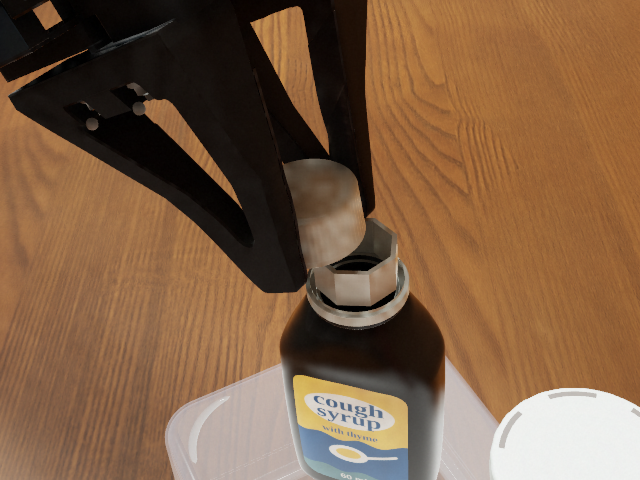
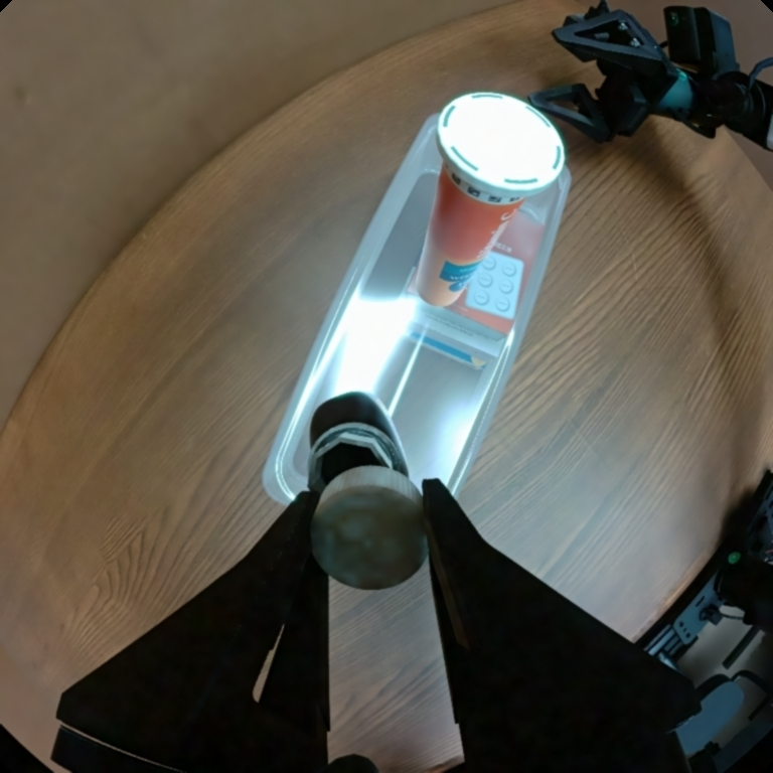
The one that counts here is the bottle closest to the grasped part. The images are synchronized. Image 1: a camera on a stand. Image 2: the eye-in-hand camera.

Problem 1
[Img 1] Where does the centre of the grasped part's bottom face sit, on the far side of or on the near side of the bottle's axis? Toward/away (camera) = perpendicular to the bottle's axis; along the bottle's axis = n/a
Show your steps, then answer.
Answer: Img 1: leading end at (312, 233), bottle at (355, 245)
Img 2: leading end at (372, 516), bottle at (348, 479)
Let g be the gap along the axis, d the offset away from img 1's camera, and s the offset to the right in img 1
s ≈ -11.5 mm
In img 1 it looks 3.9 mm out along the axis: 0.73 g + 0.68 d + 0.02 s = 3.9
In img 2 it looks 6.6 mm out along the axis: 0.24 g + 0.91 d - 0.33 s = 6.6
Solving: g = 3.7 mm, d = 2.1 mm
Answer: Far side
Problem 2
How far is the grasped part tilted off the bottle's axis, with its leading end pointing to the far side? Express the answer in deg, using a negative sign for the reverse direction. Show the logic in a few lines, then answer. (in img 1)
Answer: If it were straight, the grasped part would be seen about 48° from end-on
It's seen about 52° from end-on
Its rear end leans 52 - 48 = 4° to the far side, so its leading end points to the near side
Answer: -4
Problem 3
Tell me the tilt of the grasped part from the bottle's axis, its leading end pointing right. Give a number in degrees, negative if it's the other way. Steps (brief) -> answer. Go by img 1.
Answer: Leading end at (312, 233)
10 mm back along its center line: (306, 204)
If it were straight, that would be at (309, 206)
The difference has a component of 2.8 px left
At about 3.73 px/mm, that's 2.8 / 3.73 = 0.8 mm
Its rear end leans asin(0.8 / 10) = 5° that way, so its leading end points right
Answer: 5
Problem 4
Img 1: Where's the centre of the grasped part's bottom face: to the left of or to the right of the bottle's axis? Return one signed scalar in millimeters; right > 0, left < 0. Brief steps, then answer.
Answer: Leading end at (312, 233), bottle at (355, 245)
Gap along the axis ≈ 3.9 mm
Pushed straight on, it lands at (313, 243)
Its miss has a component of 41.6 px left
Scale that way ≈ 3.61 px/mm
Offset = 41.6 / 3.61 = 11.5 mm
Answer: -11.5
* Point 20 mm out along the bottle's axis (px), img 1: (351, 189)
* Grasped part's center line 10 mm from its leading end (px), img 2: (370, 532)
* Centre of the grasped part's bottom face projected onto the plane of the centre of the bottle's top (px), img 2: (372, 512)
